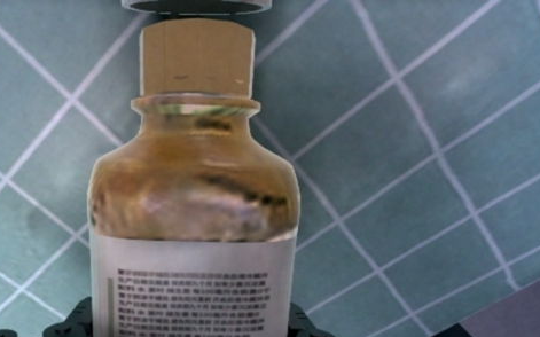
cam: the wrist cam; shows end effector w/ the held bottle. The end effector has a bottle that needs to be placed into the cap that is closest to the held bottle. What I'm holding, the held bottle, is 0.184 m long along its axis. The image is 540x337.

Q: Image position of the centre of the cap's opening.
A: (196,8)

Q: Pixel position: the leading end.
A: (197,37)

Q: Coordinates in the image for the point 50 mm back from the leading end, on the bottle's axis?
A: (192,197)

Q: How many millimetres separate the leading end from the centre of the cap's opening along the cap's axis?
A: 7.0 mm

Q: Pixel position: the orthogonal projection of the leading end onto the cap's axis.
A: (195,36)

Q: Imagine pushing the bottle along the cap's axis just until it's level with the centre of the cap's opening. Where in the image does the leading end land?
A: (197,10)

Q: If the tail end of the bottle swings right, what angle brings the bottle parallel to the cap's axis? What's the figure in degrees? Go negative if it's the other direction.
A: 0

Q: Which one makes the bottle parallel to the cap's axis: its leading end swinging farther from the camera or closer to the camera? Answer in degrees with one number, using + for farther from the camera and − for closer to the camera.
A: -13

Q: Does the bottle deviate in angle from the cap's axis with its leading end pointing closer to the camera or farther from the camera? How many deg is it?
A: Farther, 13°

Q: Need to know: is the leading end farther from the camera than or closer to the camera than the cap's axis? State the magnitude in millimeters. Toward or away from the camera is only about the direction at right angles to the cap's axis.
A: Unclear from this view: probably between 2.0 mm farther and 15.0 mm farther. A closer look or another angle would help.

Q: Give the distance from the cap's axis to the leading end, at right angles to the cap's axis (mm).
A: 6.6 mm
